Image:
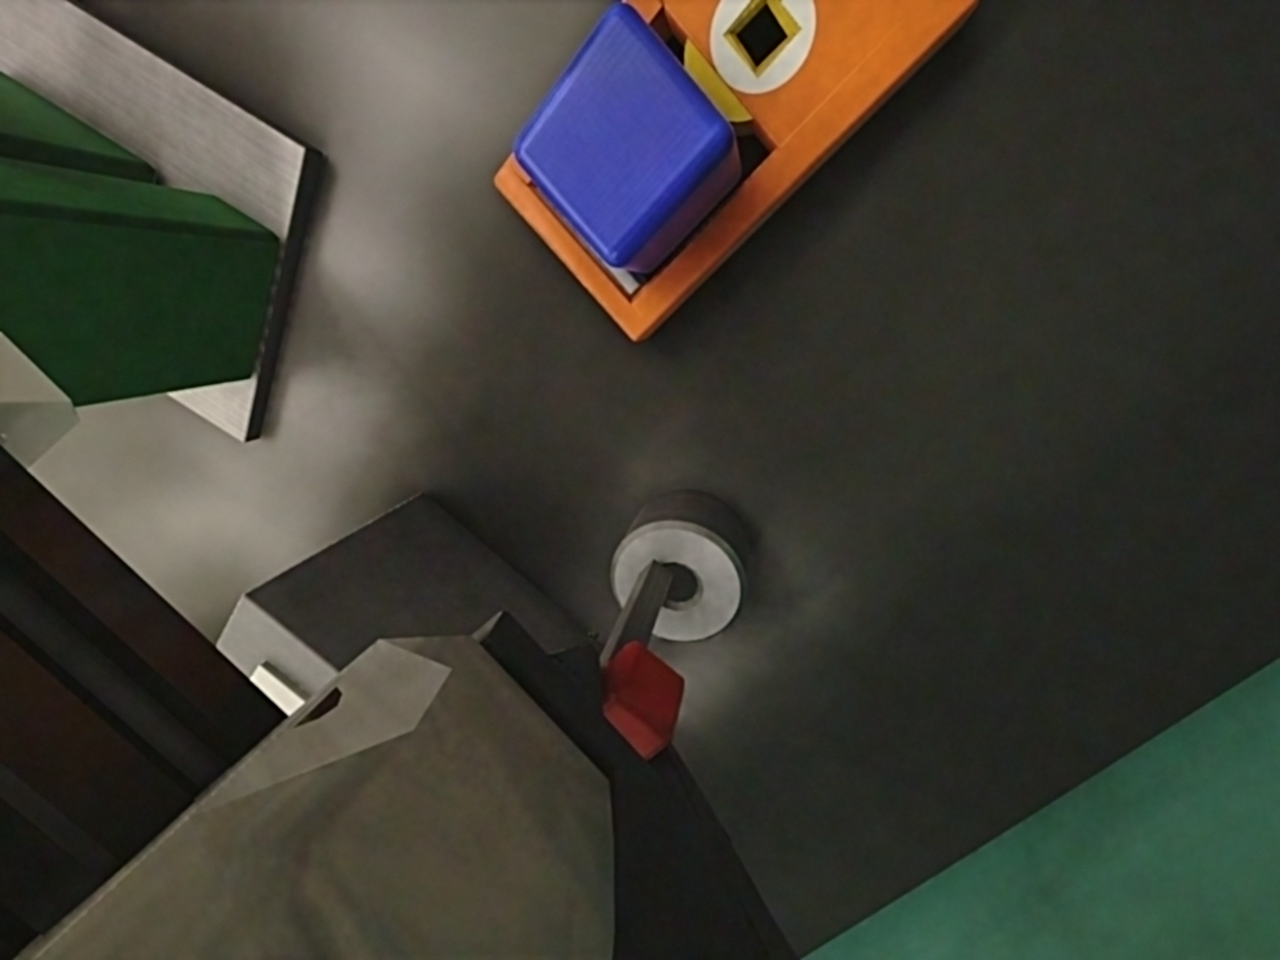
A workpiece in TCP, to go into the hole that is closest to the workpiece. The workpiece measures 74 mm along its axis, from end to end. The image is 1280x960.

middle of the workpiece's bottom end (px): (656, 573)
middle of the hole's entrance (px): (675, 586)
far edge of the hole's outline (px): (668, 607)
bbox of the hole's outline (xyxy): [650, 563, 701, 609]
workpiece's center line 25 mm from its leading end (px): (636, 620)
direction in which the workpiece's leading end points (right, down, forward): [0.24, -0.35, 0.91]
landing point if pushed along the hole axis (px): (657, 570)
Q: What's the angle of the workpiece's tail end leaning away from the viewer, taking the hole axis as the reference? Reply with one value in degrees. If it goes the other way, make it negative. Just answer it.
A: 1
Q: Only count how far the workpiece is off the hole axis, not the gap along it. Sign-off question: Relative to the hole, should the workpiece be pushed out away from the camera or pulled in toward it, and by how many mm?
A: Out away from the camera, 3.3 mm
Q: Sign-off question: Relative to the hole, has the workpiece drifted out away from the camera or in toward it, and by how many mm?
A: In toward the camera, 3.3 mm
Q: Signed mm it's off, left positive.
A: 7.1 mm
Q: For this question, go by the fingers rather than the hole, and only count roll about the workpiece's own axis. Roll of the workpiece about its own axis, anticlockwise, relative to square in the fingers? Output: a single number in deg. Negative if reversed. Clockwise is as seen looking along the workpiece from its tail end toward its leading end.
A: 12
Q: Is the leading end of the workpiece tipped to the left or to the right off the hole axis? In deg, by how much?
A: 0°
